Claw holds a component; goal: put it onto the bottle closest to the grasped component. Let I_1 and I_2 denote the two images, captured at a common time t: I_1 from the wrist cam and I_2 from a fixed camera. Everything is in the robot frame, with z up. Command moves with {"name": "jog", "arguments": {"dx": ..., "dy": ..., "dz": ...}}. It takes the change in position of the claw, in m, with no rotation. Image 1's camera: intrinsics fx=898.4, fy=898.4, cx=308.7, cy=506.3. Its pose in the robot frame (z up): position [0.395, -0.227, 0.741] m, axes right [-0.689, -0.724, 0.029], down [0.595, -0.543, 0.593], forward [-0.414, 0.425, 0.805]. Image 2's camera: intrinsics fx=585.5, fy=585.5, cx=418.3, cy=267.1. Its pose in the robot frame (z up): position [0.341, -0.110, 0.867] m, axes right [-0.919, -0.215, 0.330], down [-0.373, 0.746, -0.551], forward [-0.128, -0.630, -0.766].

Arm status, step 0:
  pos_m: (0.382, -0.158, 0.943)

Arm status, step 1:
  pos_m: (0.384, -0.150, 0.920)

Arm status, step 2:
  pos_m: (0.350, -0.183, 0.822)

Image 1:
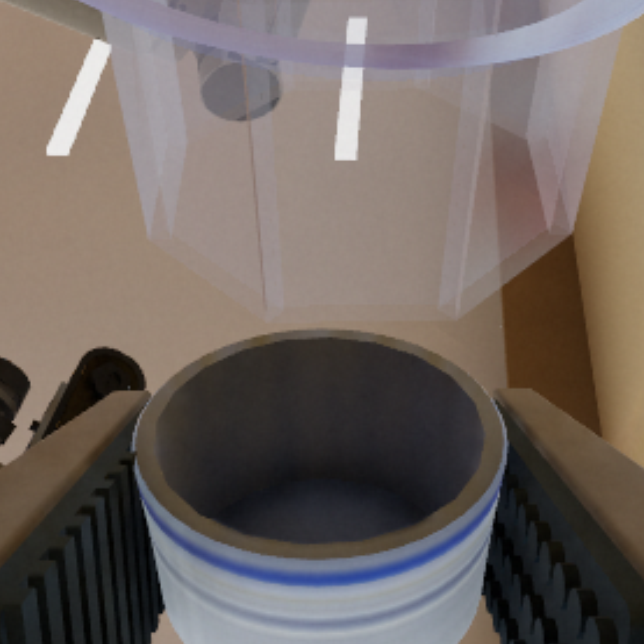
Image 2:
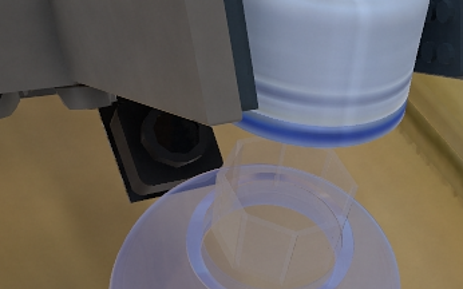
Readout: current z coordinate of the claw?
0.822 m
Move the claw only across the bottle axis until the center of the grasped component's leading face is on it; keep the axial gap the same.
{"name": "jog", "arguments": {"dx": -0.001, "dy": -0.004, "dz": 0.000}}
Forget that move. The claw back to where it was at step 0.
{"name": "jog", "arguments": {"dx": 0.032, "dy": 0.025, "dz": 0.121}}
